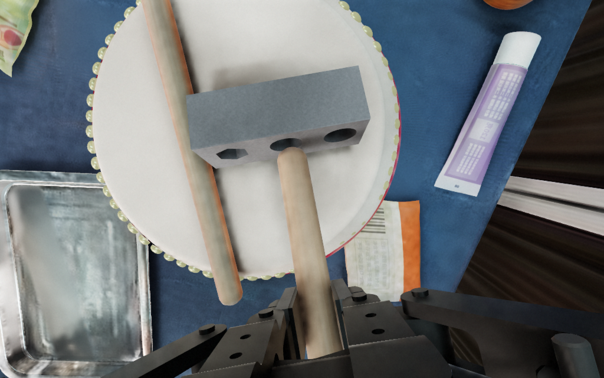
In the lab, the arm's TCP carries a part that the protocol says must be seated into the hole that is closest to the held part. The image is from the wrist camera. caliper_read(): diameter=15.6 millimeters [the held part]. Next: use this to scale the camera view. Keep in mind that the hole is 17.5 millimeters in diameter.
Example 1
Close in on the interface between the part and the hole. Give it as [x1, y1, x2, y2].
[230, 100, 360, 230]
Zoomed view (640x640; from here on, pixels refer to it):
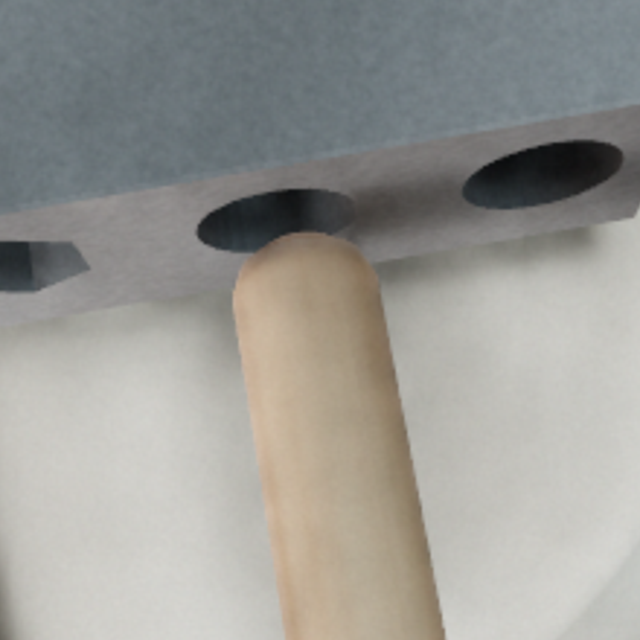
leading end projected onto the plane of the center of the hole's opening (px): (293, 221)
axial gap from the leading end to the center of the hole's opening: 3.1 mm

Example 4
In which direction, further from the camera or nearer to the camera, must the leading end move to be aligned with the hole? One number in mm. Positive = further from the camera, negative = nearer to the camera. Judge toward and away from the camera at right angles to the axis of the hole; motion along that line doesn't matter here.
-0.4
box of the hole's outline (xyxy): [195, 188, 358, 252]
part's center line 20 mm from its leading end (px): (328, 423)
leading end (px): (298, 248)
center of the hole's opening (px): (277, 222)

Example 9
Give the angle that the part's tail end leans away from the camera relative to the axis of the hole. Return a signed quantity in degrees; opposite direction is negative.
-5.2

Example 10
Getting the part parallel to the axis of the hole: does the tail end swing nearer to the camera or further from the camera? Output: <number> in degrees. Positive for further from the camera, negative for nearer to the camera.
5.2
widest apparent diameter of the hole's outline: 164 px
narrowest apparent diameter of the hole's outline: 59 px
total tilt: 5.2°
